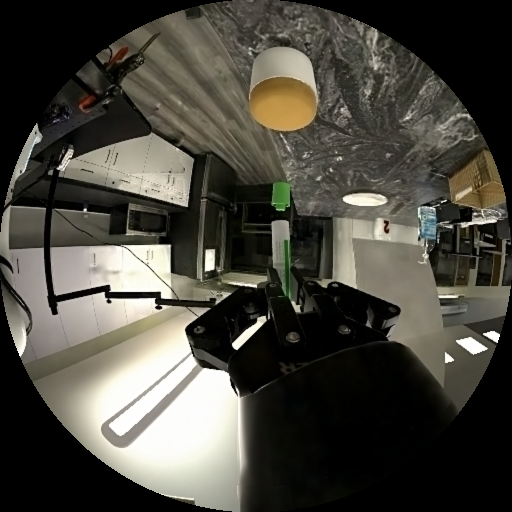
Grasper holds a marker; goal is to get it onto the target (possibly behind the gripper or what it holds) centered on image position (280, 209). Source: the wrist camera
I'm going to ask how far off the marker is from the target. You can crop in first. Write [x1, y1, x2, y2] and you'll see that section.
[210, 170, 310, 270]
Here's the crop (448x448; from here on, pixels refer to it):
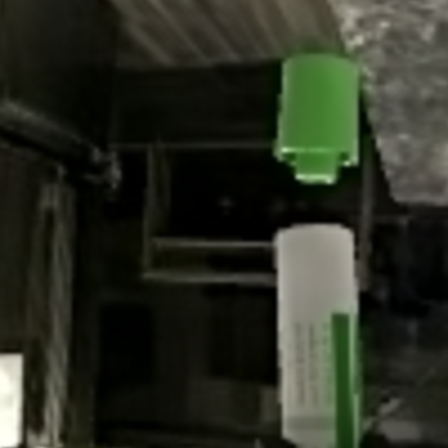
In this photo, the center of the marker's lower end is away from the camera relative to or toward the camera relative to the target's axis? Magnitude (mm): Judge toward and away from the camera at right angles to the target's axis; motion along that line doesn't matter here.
Can't tell exactly from this view: probably between 8.0 mm toward and 14.0 mm away. A closer look or another angle would help.
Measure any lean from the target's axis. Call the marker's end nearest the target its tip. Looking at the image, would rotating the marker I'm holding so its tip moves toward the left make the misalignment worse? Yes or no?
Yes
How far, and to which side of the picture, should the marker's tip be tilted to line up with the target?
6° to the right
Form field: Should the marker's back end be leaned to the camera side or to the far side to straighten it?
The back end should be leaned 7° to the far side.
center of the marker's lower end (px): [314, 233]
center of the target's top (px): [315, 179]
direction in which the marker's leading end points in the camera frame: [-0.03, -1.00, 0.06]
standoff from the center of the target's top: 12.5 mm
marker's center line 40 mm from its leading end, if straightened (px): [302, 414]
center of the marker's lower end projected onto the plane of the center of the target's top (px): [316, 177]
